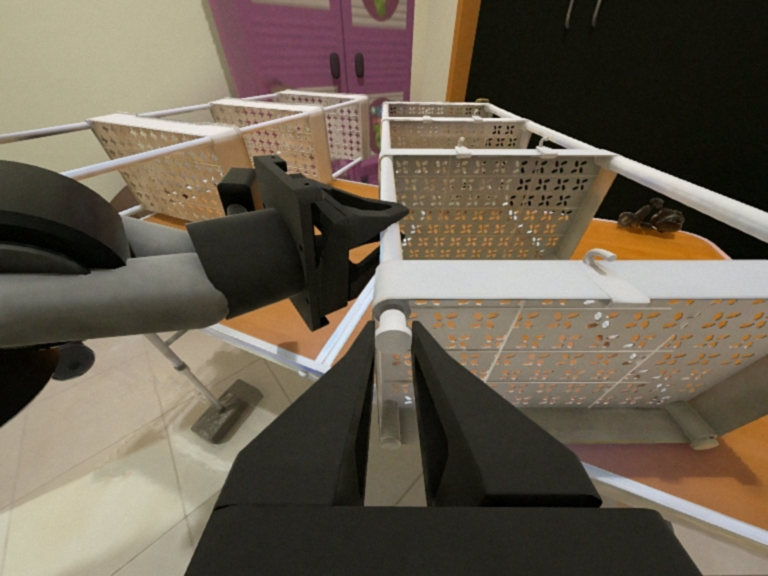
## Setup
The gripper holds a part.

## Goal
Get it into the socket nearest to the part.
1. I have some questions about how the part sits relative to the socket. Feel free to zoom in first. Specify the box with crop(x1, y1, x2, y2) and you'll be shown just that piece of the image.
crop(350, 260, 450, 360)
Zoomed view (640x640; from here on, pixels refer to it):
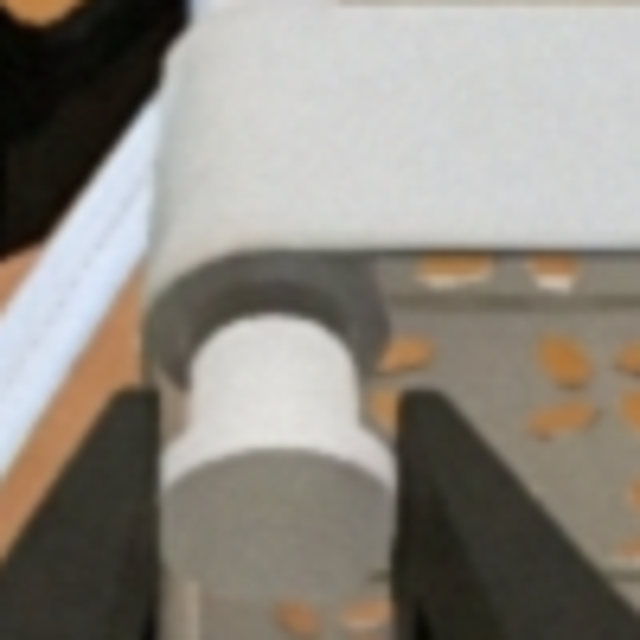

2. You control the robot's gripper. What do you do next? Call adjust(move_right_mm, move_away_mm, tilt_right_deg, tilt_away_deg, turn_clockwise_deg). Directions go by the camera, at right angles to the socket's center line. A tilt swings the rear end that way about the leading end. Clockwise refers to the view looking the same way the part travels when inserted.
adjust(-0.1, -2.2, 0, 1, 0)
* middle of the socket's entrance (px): (270, 342)
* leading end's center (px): (272, 367)
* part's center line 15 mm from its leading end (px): (276, 521)
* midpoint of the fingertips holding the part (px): (277, 452)
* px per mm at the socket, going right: 12.7
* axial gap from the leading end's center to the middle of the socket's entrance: 0.7 mm
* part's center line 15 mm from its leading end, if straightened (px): (277, 522)
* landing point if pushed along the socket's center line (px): (271, 361)
